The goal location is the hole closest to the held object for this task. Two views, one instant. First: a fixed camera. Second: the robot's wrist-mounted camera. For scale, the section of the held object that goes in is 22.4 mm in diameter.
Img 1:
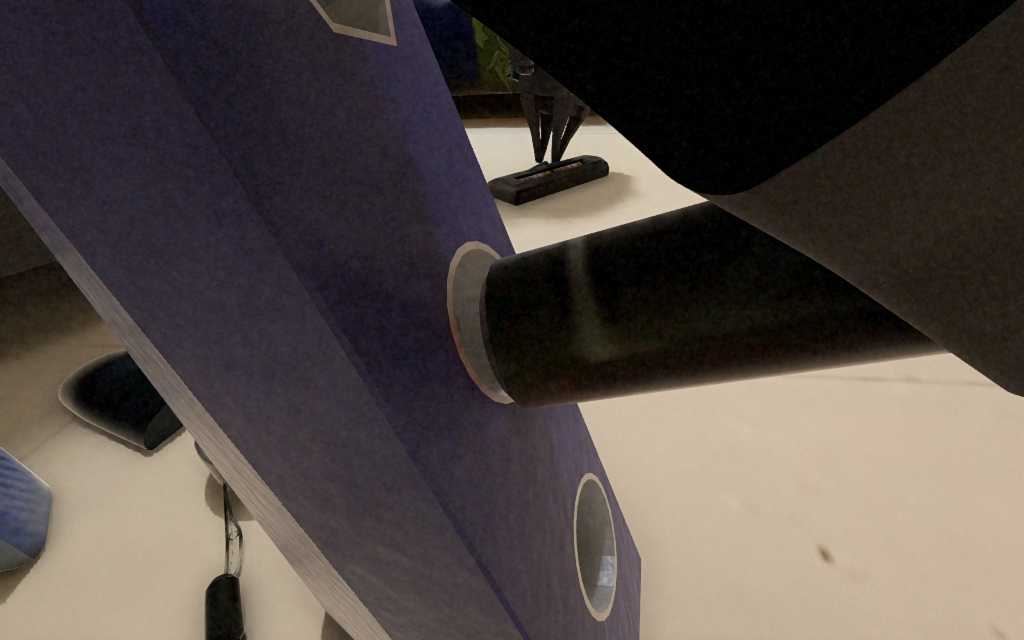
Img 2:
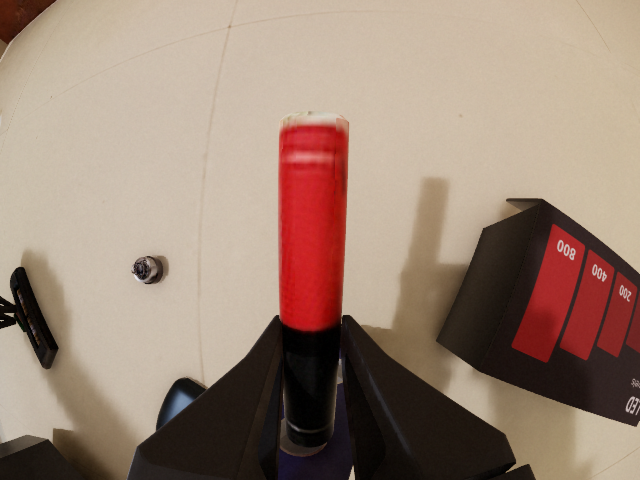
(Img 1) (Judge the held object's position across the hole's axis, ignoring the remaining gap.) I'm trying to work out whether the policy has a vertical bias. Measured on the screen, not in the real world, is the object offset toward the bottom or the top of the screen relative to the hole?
Bottom
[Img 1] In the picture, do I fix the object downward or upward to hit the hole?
Fix it upward in the picture.
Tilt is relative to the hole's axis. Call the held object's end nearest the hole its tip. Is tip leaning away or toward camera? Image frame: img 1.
toward
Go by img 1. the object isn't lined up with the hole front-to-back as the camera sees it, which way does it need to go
back, away from the camera
